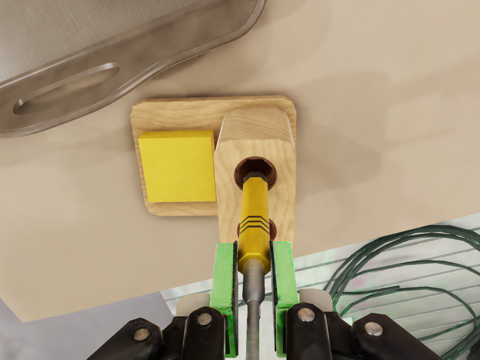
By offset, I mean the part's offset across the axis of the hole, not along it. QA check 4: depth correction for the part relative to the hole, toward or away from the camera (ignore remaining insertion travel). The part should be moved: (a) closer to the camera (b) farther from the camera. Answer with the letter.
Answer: a

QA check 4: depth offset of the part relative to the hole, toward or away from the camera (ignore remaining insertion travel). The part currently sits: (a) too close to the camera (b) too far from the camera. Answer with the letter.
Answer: b

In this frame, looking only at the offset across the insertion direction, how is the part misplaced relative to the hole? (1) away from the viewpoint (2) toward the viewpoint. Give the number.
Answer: 1
